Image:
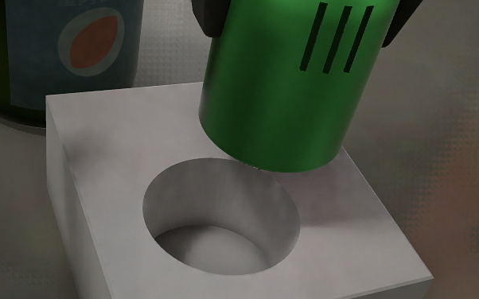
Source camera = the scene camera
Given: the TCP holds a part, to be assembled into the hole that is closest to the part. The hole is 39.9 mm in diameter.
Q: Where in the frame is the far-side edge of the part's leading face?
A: (281, 81)
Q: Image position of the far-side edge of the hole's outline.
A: (237, 161)
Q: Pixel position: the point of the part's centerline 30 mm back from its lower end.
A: (302, 17)
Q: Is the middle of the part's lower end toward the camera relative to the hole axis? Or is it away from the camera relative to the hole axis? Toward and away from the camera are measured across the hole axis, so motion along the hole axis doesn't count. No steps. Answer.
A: Away
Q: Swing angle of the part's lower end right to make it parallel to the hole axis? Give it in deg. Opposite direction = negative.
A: 0.8
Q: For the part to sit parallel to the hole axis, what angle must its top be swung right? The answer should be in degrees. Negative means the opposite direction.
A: -0.8
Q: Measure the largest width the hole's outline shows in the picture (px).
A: 160 px
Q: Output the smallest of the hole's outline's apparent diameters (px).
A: 114 px
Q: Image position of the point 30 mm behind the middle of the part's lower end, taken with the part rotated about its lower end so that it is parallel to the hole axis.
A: (300, 16)
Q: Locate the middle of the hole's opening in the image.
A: (222, 212)
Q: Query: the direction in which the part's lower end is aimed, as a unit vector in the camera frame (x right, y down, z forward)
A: [-0.20, 0.70, 0.69]
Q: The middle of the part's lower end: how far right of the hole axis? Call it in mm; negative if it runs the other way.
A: 6.0
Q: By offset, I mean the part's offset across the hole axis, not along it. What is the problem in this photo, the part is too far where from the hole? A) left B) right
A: B
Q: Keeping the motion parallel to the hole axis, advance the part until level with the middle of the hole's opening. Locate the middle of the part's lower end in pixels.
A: (255, 178)
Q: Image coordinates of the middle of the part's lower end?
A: (271, 122)
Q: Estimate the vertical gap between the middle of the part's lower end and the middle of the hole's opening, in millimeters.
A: 19.4 mm
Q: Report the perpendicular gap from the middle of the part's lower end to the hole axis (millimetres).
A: 16.4 mm
